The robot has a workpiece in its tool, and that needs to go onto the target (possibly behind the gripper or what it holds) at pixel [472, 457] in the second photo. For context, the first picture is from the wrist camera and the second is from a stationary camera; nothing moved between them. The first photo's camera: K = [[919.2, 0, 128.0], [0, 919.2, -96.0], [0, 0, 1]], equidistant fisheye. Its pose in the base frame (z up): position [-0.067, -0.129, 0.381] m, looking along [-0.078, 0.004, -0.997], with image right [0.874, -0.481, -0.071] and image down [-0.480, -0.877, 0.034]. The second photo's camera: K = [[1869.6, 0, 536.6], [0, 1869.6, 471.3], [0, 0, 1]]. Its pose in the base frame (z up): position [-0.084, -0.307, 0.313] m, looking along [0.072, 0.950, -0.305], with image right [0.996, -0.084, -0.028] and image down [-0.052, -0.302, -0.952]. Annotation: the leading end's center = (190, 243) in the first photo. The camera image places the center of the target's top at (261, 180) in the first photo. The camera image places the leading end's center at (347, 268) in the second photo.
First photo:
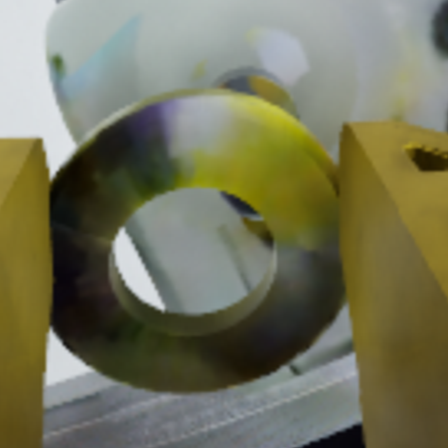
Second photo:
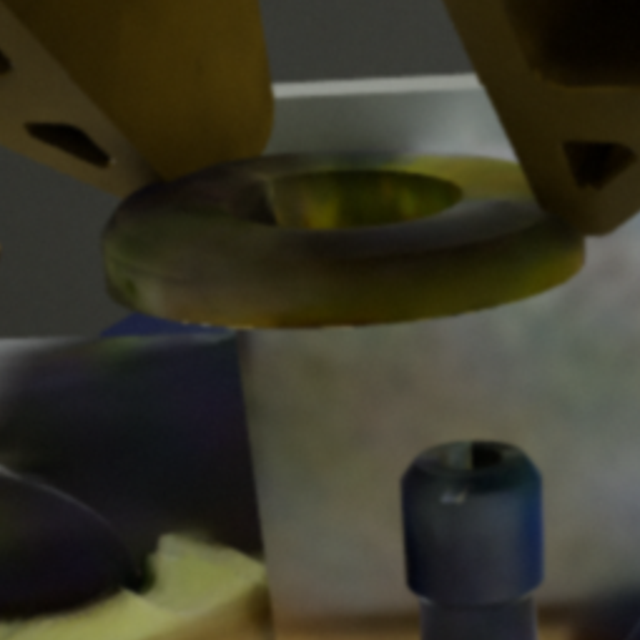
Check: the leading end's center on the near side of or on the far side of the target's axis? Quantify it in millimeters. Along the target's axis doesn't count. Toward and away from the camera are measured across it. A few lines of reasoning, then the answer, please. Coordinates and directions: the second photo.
The second photo: leading end at (347, 268), target at (472, 457)
The first photo: leading end at (190, 243), target at (261, 180)
Let g be the gap along the axis, d the offset away from the second photo's camera, and s the offset to the right in the second photo
s ≈ -8.9 mm
In the second photo it looks 14.9 mm out along the axis: 0.95 g + 0.3 d + 0.01 s = 14.9
In the first photo it looks 5.3 mm out along the axis: 0.34 g - 0.91 d - 0.25 s = 5.3
Solving: g = 15.1 mm, d = 2.3 mm
So: 2.3 mm to the far side
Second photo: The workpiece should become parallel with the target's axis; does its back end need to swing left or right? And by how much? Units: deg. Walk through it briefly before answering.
Leading end at (347, 268)
10 mm back along its center line: (338, 138)
If it were straight, that would be at (339, 137)
The difference has a component of 1.3 px left
At about 13.36 px/mm, that's 1.3 / 13.36 = 0.1 mm
Its back end leans asin(0.1 / 10) = 1° that way, so its leading end points right
So: 1 deg right
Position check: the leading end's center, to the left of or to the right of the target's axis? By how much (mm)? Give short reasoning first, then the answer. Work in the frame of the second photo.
Leading end at (347, 268), target at (472, 457)
Gap along the axis ≈ 15.1 mm
Pushed straight on, it lands at (358, 455)
Its miss has a component of 113.5 px left
Scale that way ≈ 12.7 px/mm
Offset = 113.5 / 12.7 = 8.9 mm
So: 8.9 mm left
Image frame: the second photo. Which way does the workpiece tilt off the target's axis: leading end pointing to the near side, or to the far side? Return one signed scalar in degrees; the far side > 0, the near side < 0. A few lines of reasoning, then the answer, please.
Leading end at (347, 268)
10 mm back along its center line: (338, 138)
If it were straight, that would be at (339, 137)
The difference has a component of 0.6 px to the near side
At about 1.79 px/mm, that's 0.6 / 1.79 = 0.3 mm
Its back end leans asin(0.3 / 10) = 2° that way, so its leading end points to the far side
So: 2
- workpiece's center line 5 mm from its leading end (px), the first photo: (190, 262)
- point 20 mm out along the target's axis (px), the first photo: (274, 241)
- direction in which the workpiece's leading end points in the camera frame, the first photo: [0.06, -0.07, 1.00]
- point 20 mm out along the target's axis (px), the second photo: (462, 204)
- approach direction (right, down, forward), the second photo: [0.03, 0.95, 0.30]
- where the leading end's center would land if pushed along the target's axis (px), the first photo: (191, 197)
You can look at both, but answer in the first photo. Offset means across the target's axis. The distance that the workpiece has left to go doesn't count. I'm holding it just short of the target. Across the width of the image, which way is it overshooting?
To the left.
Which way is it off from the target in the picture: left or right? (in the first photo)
Left
